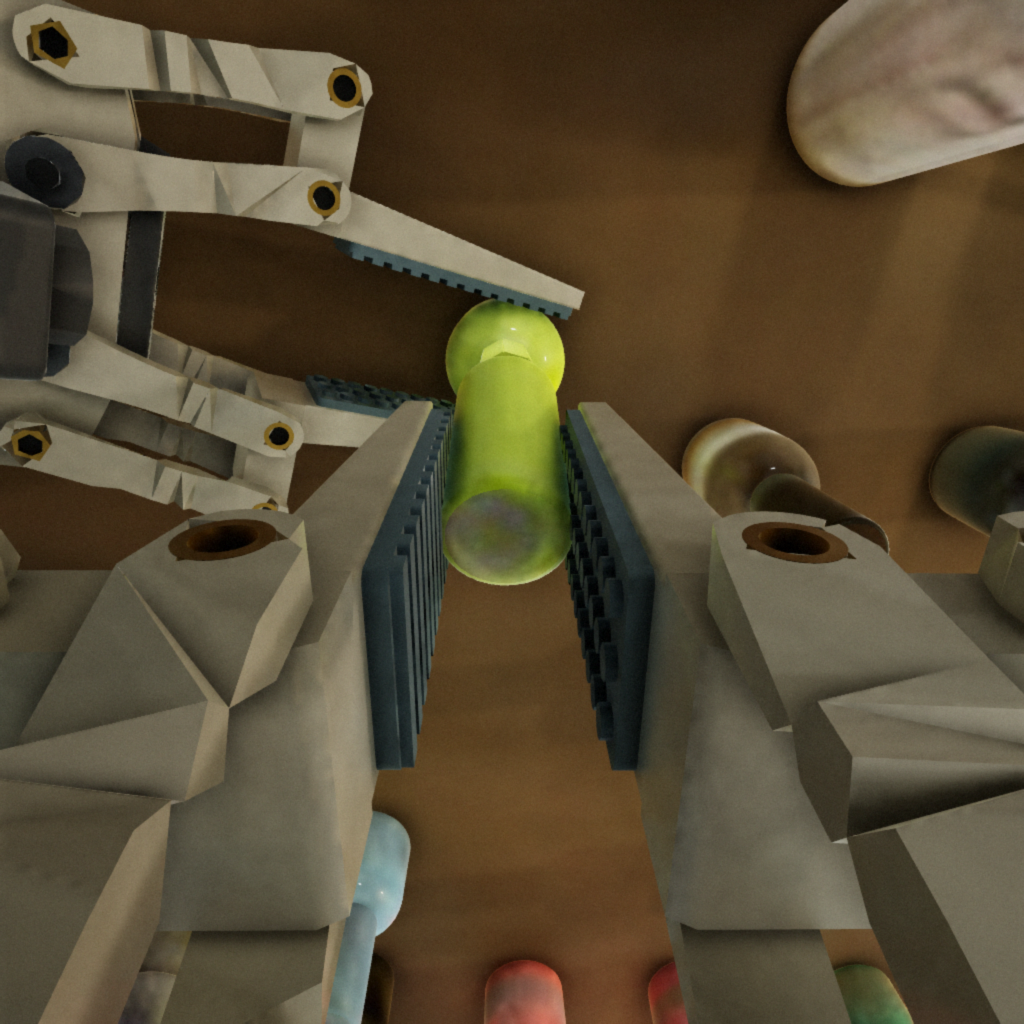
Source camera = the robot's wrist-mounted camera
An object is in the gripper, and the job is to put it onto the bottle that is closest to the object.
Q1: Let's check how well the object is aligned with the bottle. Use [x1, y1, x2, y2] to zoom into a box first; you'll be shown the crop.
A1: [440, 300, 730, 590]
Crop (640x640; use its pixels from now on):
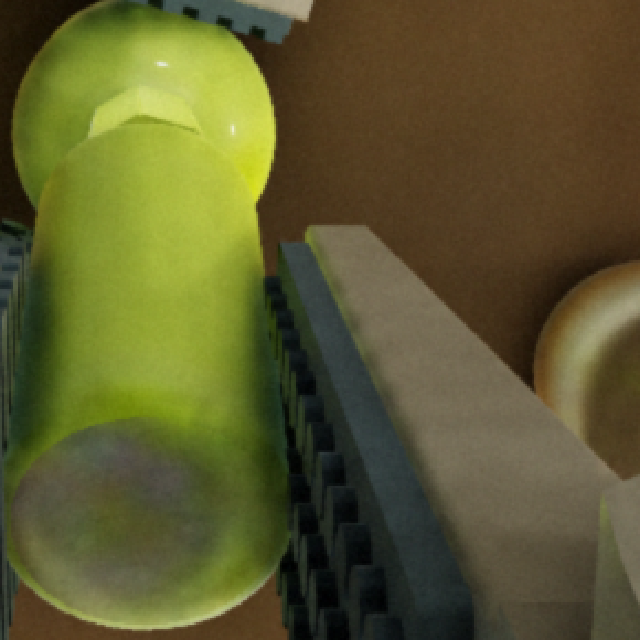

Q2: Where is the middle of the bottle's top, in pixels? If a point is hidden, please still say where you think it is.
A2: [148, 190]

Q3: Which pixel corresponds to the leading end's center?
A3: [146, 221]

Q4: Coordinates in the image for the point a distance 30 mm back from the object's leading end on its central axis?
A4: [145, 456]

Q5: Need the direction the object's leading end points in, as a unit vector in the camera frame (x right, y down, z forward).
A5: [0.00, -0.61, 0.80]

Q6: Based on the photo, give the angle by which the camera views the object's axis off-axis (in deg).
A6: 28°

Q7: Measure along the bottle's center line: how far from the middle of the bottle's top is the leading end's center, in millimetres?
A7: Hard to tell when looking along the axis: about 8 to 21 mm. A look from the side would help.

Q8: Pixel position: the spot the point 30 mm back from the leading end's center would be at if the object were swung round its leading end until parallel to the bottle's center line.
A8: [155, 301]

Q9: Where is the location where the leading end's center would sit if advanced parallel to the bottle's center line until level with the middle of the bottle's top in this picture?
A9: [144, 196]

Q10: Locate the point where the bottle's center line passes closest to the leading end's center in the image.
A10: [151, 214]

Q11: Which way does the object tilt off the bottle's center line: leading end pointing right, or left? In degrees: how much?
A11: Right, 1°

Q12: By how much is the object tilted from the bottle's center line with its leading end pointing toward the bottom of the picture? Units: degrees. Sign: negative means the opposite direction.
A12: -19

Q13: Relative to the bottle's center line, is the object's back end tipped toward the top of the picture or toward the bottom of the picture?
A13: Down

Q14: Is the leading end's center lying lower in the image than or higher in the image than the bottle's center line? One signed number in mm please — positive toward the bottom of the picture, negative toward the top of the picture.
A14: 0.5
